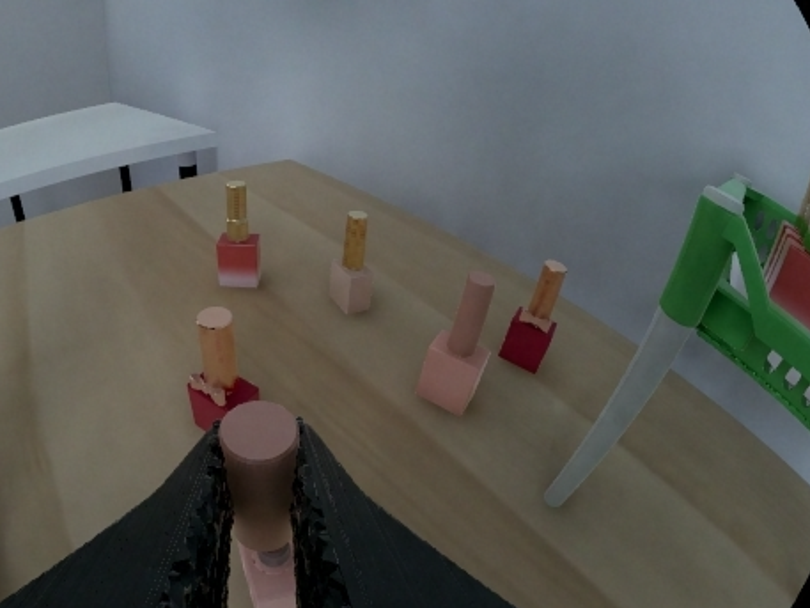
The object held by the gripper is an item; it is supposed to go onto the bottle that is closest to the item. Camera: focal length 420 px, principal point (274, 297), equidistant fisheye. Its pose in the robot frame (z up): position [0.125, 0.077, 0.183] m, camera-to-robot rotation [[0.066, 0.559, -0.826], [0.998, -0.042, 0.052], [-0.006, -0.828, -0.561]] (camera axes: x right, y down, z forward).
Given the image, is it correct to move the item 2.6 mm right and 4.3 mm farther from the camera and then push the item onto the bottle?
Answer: Yes. It's already straight, so go ahead.
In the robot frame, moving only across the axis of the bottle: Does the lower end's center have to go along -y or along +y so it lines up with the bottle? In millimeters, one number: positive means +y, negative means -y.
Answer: +2.7
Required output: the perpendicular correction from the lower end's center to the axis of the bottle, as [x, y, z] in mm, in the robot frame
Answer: [-4.2, 2.7, 0.0]
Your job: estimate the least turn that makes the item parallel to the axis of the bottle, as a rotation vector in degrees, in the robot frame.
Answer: [0, -1, 0]
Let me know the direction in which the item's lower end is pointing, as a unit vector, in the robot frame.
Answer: [-0.02, 0.00, -1.00]
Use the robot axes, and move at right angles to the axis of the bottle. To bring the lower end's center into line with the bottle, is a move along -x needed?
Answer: Yes
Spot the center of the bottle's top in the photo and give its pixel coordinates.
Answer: (273, 544)
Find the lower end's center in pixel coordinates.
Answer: (263, 523)
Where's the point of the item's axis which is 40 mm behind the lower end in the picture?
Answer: (259, 440)
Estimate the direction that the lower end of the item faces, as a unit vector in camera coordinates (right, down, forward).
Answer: [0.00, 0.82, 0.58]
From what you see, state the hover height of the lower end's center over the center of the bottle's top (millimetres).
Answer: 26.5 mm
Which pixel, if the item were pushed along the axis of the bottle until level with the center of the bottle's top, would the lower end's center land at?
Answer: (266, 556)
